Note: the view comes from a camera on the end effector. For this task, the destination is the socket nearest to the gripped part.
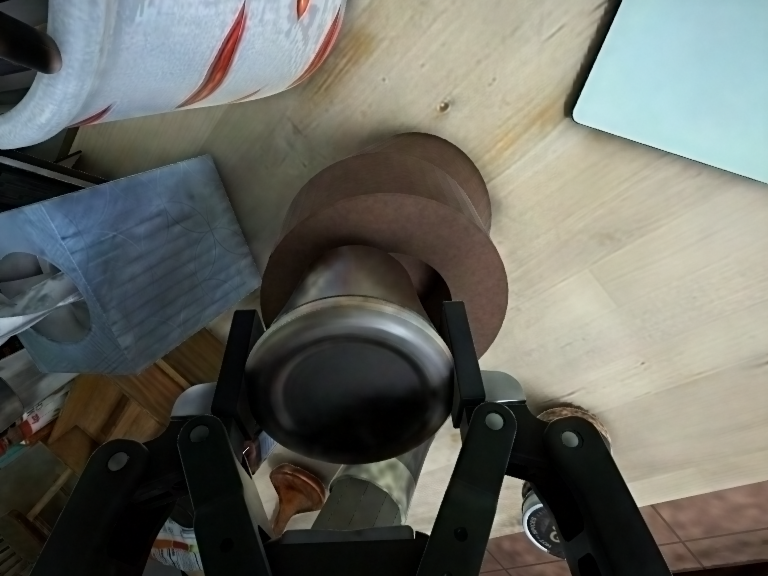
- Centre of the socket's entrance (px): [385, 311]
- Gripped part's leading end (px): [356, 296]
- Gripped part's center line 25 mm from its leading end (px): [354, 331]
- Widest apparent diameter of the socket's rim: 134 px
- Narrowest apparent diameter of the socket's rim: 108 px
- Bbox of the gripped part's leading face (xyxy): [298, 244, 414, 342]
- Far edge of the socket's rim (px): [385, 361]
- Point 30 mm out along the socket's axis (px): [388, 354]
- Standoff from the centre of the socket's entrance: 12.2 mm
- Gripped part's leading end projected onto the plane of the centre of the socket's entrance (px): [356, 281]

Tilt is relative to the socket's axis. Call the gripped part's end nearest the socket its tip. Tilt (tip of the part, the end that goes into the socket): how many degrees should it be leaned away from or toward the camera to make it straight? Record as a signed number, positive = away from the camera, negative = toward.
-3°

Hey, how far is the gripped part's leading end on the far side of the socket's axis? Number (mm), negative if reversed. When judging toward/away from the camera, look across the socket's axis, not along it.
-16.8

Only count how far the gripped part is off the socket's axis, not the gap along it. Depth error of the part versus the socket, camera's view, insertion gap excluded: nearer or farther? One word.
nearer
